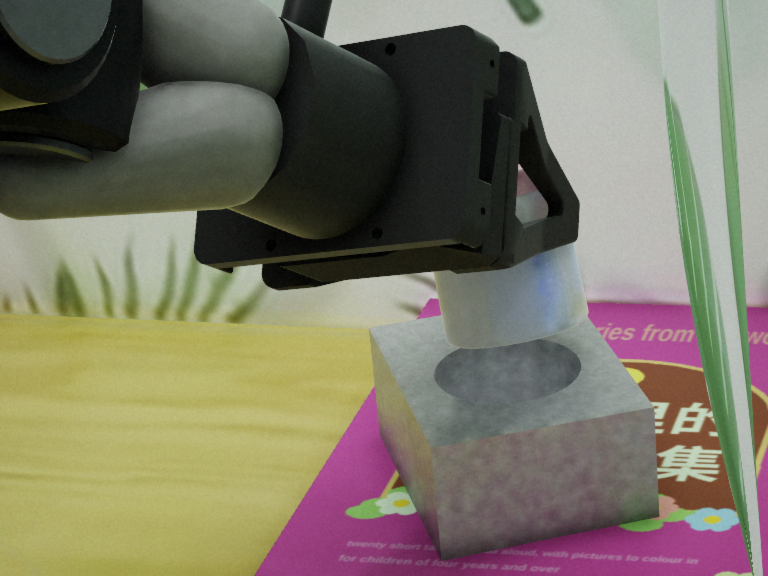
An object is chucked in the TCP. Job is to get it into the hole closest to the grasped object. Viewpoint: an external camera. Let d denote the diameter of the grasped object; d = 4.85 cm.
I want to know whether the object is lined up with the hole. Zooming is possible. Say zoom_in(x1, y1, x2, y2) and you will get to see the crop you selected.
zoom_in(410, 160, 730, 480)
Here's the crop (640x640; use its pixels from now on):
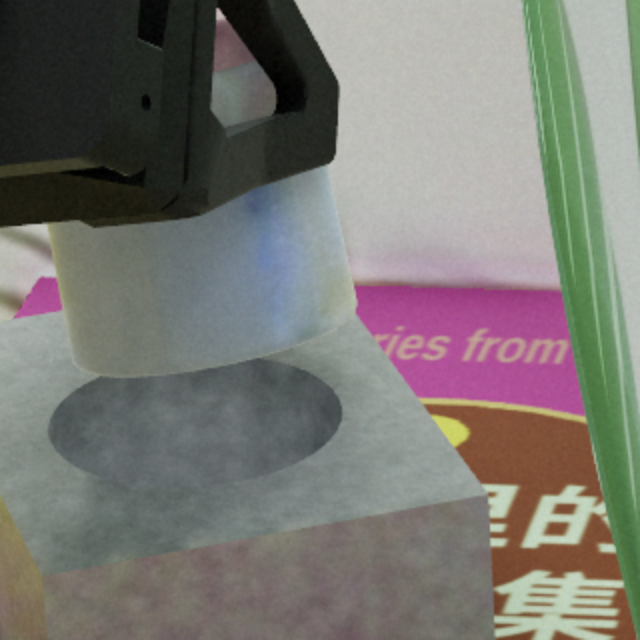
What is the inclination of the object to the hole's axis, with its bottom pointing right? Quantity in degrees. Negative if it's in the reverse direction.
7
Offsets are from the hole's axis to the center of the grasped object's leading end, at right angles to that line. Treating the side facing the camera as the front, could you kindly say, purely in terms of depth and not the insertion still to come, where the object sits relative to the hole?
Behind it
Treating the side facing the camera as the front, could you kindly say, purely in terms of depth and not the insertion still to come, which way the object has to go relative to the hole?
Toward the front
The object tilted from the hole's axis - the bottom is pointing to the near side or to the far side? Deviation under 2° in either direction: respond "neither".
near side
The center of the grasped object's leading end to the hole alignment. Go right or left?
left
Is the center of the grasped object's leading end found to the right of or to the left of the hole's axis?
right
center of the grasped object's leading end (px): (215, 339)
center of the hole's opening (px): (195, 419)
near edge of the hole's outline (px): (199, 486)
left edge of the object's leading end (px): (73, 367)
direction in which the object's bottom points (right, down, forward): [0.20, 0.96, 0.17]
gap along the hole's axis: 11.7 mm
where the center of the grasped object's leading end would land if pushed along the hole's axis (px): (220, 401)
